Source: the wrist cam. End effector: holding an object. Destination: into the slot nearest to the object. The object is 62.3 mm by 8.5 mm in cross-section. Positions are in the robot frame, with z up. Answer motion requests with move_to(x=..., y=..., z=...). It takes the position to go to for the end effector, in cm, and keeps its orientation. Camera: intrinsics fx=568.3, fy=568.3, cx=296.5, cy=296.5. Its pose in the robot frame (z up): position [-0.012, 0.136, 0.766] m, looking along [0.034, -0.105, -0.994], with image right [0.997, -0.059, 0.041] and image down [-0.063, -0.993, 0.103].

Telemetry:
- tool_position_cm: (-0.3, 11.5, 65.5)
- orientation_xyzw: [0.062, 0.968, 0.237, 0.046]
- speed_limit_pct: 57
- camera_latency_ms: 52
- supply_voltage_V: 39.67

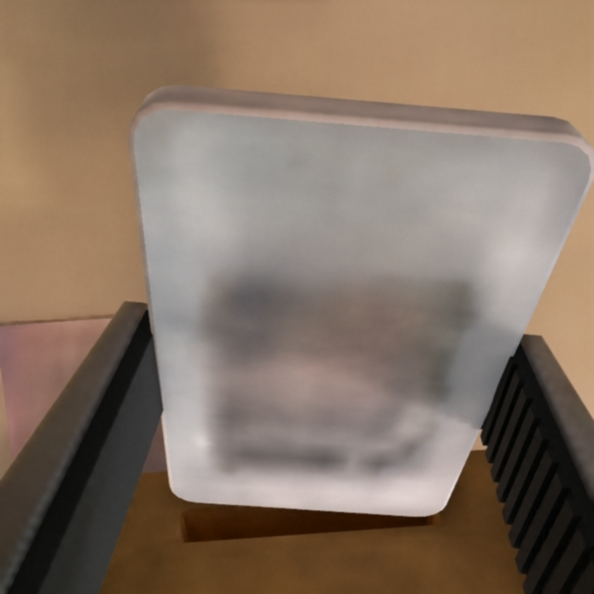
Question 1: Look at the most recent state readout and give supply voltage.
39.67 V
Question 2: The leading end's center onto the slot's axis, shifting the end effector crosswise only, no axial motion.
move_to(x=-0.3, y=11.5, z=65.5)
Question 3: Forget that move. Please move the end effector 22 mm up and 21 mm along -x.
move_to(x=-2.4, y=11.5, z=67.7)
